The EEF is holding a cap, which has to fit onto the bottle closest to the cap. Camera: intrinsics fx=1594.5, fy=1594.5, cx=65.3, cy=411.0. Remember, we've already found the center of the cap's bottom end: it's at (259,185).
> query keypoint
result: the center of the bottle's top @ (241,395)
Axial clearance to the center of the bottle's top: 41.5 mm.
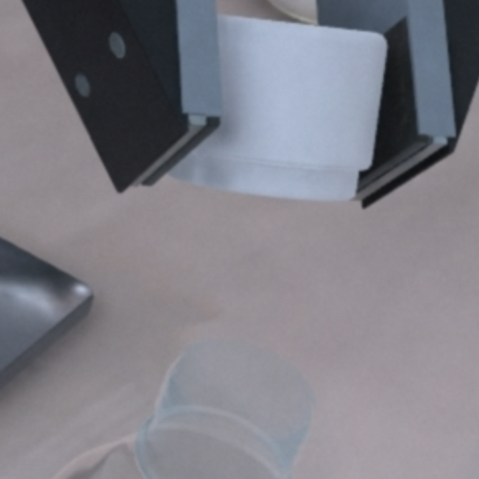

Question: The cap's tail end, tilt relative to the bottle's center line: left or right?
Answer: left
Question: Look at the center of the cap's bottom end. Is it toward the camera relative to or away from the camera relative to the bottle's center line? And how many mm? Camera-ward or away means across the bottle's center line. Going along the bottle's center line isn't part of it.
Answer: toward, 3.7 mm
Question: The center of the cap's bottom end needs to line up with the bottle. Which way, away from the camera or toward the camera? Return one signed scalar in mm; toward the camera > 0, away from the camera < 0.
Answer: -3.7
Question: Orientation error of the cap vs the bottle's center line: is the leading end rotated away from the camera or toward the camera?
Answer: toward
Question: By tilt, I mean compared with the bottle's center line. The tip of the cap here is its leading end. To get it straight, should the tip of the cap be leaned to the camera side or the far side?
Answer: Lean it 23.4° to the far side.
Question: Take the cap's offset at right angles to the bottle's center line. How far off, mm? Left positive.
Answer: 9.8 mm
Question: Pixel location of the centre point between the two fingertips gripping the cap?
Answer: (281,158)
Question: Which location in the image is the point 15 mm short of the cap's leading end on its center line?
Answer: (273,86)
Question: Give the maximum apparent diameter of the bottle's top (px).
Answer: 156 px
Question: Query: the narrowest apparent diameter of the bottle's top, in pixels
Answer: 93 px
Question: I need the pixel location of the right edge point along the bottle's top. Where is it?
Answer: (315,424)
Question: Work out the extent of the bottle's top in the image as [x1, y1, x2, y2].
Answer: [166, 344, 315, 448]
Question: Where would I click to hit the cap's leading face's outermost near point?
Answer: (244,193)
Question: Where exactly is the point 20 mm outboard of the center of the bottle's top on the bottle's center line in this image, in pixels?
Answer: (279,304)
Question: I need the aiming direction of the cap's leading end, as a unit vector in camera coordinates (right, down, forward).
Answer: [-0.11, 0.96, 0.25]
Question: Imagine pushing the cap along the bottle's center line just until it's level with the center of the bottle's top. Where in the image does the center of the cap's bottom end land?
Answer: (183,386)
